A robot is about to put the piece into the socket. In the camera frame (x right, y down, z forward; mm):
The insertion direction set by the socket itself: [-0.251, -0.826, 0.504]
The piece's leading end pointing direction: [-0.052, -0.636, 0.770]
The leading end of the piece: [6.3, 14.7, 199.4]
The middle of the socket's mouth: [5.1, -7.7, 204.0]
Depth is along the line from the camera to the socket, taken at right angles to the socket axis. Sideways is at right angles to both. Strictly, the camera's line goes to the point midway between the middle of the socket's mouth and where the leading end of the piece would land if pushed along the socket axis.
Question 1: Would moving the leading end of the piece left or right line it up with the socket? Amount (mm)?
5.5 mm right
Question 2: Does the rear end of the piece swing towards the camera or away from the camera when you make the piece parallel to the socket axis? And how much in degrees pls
21° away
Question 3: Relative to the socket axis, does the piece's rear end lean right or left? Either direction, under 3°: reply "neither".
left
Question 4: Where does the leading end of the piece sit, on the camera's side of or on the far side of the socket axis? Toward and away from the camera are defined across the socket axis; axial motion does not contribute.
far side
